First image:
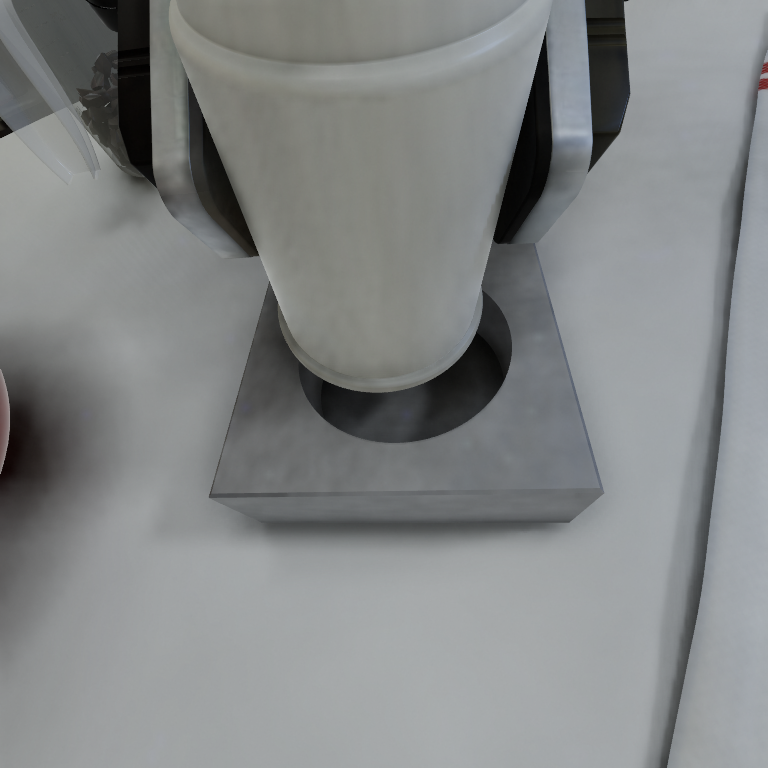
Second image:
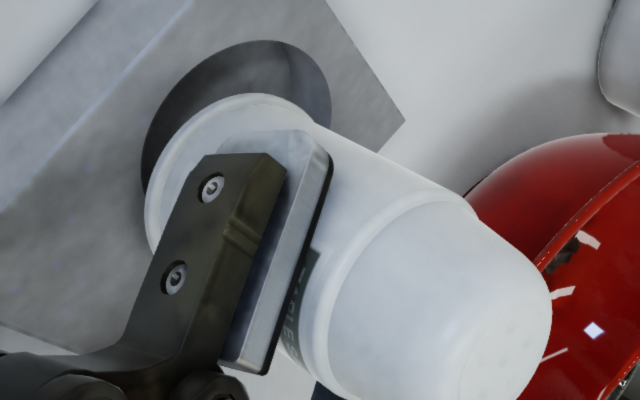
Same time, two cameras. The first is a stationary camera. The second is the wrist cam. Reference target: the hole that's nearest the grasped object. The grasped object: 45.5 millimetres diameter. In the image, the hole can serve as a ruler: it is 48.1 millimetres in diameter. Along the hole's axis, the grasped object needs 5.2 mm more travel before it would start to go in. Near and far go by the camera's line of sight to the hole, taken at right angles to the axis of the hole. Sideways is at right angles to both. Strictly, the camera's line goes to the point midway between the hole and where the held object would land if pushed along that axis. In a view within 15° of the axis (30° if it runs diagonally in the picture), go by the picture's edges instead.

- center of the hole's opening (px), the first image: (400, 343)
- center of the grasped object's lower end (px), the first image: (379, 301)
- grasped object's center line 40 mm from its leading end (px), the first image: (361, 111)
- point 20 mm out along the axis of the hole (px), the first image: (385, 275)
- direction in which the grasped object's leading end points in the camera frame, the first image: [0.05, 0.41, 0.91]
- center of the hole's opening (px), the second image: (243, 146)
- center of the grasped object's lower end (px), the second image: (240, 195)
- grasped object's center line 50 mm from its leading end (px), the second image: (400, 296)
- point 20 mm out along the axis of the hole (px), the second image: (296, 191)
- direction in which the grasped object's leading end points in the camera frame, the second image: [-0.61, -0.34, 0.71]
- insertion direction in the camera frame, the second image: [-0.60, -0.50, 0.63]
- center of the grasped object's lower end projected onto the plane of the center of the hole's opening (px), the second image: (228, 183)
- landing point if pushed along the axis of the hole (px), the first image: (383, 317)
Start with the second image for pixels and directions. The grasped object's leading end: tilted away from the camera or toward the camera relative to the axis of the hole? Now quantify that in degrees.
away, 7 degrees
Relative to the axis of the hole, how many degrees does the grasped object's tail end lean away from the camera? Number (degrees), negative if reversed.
-7
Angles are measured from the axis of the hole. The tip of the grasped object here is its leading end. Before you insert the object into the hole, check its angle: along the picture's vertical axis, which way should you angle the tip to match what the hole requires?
Up
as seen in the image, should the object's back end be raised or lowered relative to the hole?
it should be lowered.
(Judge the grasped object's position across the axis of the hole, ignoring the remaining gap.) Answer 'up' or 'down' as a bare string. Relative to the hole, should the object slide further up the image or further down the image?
up
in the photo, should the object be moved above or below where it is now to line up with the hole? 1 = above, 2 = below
1
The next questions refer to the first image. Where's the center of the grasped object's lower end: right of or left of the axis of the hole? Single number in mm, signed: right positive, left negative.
-2.4
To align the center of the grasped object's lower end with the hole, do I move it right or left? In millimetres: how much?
right, 2.4 mm
